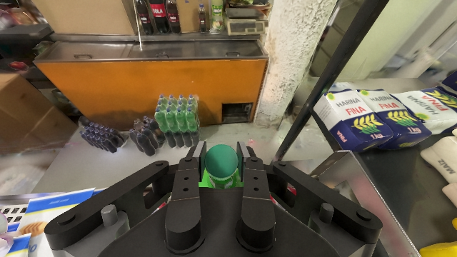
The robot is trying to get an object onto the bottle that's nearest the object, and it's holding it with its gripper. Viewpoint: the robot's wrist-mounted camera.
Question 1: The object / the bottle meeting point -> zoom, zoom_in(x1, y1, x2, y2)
zoom_in(180, 120, 280, 220)
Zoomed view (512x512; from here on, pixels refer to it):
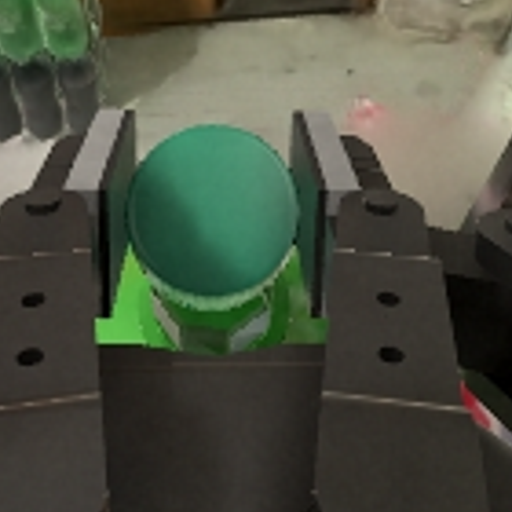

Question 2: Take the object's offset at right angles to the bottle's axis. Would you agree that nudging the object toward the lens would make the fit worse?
No

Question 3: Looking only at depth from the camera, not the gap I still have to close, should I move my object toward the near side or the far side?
Toward the near side.

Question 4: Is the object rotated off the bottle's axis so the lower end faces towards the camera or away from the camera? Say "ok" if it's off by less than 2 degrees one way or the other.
away

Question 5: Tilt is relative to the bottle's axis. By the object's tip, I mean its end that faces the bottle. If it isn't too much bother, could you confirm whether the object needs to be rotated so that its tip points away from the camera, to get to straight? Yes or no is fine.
No
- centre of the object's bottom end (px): [212, 223]
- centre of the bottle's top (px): [215, 274]
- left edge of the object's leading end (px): [130, 223]
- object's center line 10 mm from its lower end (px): [213, 213]
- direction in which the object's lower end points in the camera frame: [-0.04, 0.39, 0.92]
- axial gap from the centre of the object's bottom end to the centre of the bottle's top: 14 mm
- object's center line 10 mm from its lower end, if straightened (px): [213, 198]
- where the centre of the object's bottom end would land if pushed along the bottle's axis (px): [212, 256]
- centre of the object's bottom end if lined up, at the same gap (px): [215, 242]
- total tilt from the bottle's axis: 17 degrees
